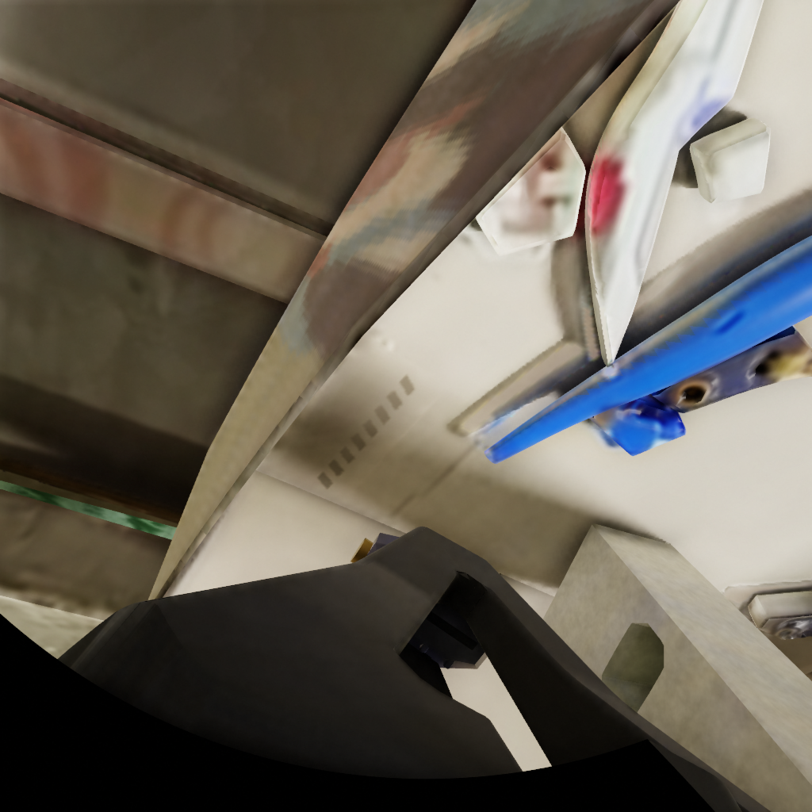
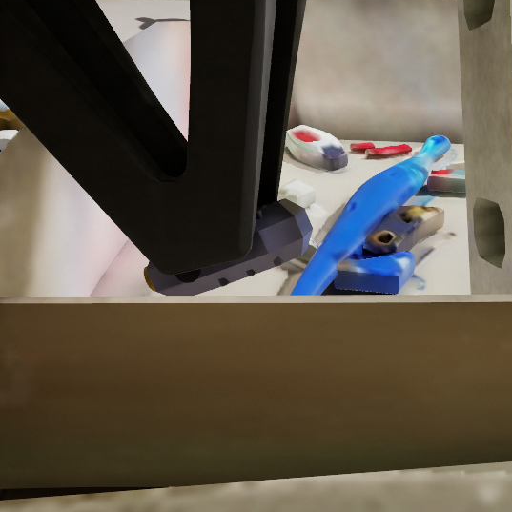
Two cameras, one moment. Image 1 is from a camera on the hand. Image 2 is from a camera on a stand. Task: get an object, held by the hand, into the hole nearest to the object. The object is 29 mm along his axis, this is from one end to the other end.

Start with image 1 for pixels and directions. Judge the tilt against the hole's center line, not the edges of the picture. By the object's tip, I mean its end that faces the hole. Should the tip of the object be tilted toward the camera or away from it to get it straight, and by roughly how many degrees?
Away from the camera, 7°
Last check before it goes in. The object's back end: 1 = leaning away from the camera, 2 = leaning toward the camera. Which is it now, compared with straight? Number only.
1
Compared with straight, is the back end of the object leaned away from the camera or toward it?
Away from the camera
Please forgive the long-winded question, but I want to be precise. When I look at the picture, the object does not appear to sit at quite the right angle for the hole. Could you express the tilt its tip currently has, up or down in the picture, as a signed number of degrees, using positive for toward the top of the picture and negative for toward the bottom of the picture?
-21°
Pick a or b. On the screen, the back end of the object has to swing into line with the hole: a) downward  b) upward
a
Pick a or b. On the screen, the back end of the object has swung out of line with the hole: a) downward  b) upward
b
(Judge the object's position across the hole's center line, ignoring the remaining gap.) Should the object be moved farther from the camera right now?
Yes
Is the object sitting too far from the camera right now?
No
